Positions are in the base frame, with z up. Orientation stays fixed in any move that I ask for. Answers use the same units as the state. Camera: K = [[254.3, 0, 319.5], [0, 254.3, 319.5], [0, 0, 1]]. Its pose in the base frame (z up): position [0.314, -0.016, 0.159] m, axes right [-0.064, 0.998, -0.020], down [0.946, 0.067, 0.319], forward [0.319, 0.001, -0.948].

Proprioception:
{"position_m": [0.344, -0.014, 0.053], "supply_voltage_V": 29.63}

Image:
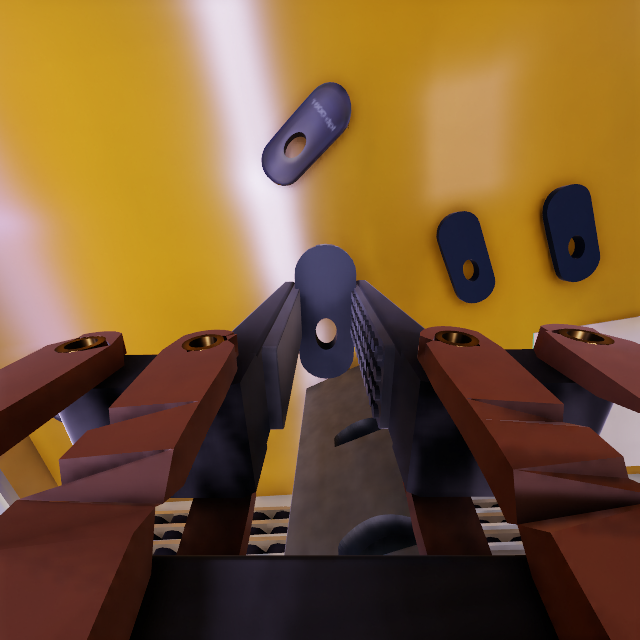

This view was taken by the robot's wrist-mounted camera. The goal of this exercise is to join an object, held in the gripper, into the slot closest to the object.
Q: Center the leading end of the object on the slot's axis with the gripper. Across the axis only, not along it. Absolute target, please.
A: [0.344, -0.014, 0.051]

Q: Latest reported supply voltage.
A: 29.63 V
